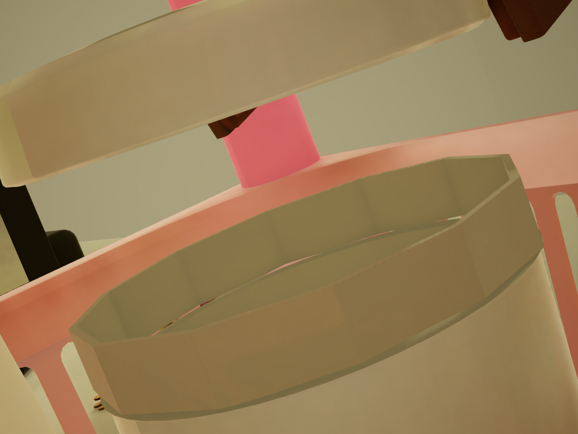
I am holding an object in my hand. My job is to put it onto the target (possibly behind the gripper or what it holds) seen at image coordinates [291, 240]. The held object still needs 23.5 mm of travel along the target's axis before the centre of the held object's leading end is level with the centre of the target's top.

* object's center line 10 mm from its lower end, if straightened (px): (227, 53)

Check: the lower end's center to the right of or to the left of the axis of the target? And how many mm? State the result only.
right, 1.1 mm
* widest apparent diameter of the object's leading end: 516 px
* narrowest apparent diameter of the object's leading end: 8 px
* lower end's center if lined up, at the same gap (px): (242, 112)

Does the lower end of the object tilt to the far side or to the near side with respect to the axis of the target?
near side
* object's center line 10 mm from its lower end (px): (228, 53)
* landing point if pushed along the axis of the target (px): (294, 230)
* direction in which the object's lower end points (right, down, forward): [0.33, 0.94, 0.12]

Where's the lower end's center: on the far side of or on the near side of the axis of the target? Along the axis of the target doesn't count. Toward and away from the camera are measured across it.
far side

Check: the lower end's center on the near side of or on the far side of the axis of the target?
far side

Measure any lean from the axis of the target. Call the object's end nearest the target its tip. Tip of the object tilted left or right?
Left

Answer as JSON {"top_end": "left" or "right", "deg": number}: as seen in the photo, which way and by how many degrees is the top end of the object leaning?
{"top_end": "right", "deg": 2}
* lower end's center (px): (247, 107)
